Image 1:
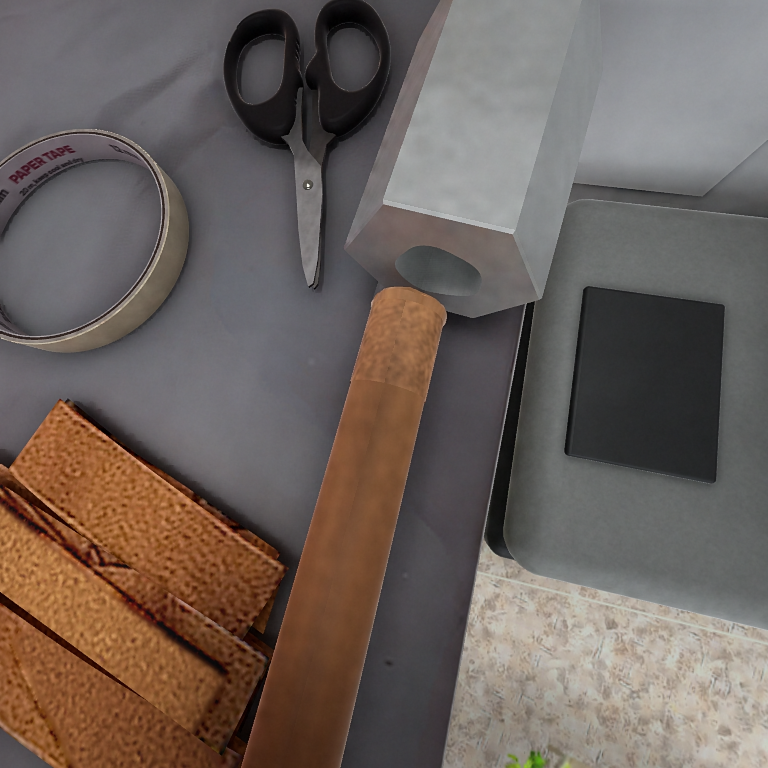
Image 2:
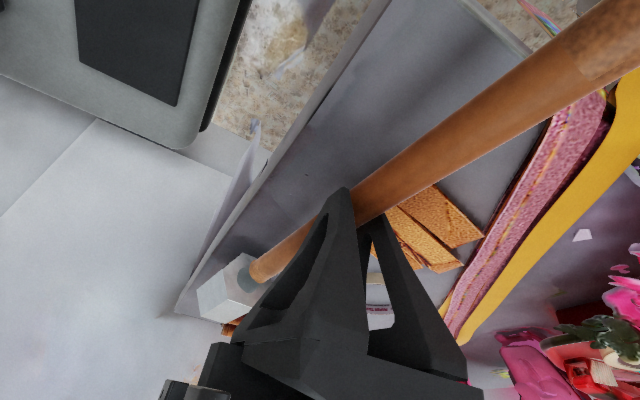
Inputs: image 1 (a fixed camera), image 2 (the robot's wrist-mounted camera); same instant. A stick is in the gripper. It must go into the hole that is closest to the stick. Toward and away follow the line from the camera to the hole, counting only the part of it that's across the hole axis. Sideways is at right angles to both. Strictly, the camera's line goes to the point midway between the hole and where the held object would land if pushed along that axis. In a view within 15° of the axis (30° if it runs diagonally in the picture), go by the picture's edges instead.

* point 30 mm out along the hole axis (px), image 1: x=398, y=399
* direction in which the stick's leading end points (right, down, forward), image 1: [0.25, -0.94, 0.23]
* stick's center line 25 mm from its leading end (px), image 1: x=385, y=401
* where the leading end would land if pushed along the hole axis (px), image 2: x=256, y=273
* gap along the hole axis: 6.0 mm
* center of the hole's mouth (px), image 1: x=438, y=274
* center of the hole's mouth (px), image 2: x=248, y=279
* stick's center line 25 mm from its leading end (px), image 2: x=272, y=262
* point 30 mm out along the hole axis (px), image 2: x=266, y=267
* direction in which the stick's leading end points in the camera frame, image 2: [-0.52, 0.42, 0.74]
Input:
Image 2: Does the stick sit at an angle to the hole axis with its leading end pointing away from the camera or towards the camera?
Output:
away
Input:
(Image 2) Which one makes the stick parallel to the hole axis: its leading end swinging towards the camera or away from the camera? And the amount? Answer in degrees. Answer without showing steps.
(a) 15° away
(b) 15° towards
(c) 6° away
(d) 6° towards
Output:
d
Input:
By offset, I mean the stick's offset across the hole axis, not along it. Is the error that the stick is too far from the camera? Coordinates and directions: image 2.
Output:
Yes
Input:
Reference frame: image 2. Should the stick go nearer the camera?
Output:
Yes
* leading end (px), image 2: x=259, y=271
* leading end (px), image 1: x=409, y=305
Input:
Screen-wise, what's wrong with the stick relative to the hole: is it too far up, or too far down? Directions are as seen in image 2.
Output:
It's too far up on the screen.
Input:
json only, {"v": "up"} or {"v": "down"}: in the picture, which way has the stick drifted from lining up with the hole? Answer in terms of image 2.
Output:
{"v": "up"}
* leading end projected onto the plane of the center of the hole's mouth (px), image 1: x=416, y=283
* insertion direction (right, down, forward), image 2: [-0.59, 0.46, 0.66]
